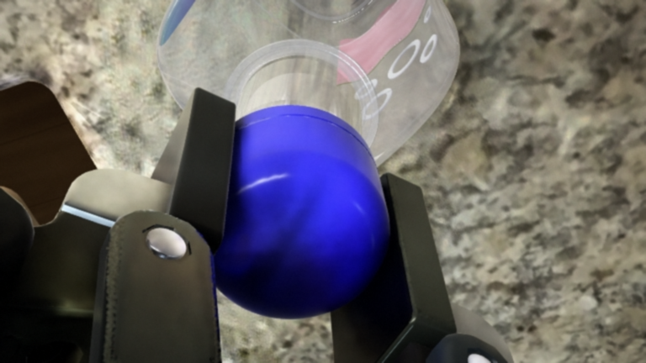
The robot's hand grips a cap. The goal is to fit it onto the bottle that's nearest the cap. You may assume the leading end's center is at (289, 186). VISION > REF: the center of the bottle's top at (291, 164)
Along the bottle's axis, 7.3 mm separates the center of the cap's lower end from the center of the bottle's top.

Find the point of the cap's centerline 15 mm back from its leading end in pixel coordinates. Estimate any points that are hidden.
(293, 233)
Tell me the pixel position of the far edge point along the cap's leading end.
(277, 259)
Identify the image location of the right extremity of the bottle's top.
(361, 176)
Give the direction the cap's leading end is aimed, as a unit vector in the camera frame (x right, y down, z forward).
[-0.08, -0.48, 0.87]
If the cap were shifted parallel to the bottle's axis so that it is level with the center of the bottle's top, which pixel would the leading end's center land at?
(292, 166)
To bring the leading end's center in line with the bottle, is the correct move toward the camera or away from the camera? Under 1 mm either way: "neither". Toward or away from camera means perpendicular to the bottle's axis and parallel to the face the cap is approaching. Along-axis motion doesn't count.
neither
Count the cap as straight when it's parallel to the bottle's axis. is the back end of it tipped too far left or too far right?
right
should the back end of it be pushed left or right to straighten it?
left
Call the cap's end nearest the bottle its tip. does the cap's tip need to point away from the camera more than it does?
no
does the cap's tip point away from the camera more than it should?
yes
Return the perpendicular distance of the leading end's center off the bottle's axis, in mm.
0.4 mm
